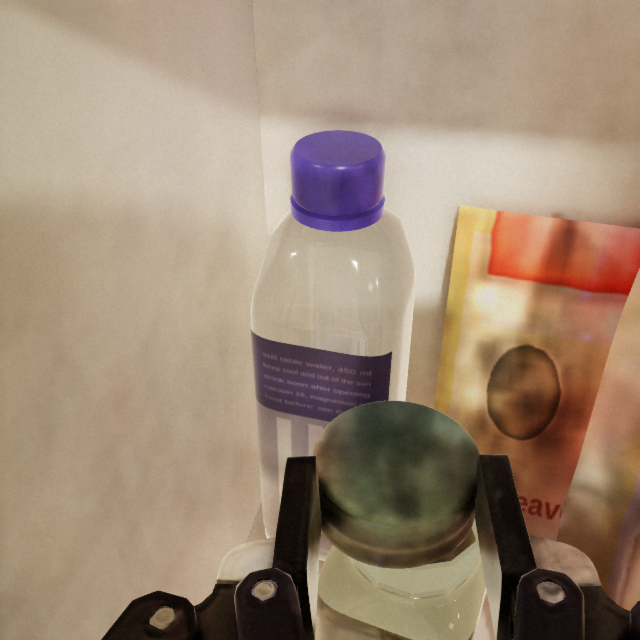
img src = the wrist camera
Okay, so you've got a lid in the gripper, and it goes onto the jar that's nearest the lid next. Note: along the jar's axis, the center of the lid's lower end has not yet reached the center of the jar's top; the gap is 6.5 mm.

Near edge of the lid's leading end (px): [384, 568]
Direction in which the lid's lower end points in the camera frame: [0.02, 0.82, 0.57]
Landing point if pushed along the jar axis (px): [391, 512]
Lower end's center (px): [392, 497]
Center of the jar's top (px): [415, 508]

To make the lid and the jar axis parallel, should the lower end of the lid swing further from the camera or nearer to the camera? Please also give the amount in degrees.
Further, 1 degree
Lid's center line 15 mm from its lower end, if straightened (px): [395, 459]

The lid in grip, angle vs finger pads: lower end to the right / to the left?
Left

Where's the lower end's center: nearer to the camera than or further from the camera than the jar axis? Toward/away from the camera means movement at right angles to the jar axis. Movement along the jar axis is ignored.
Nearer
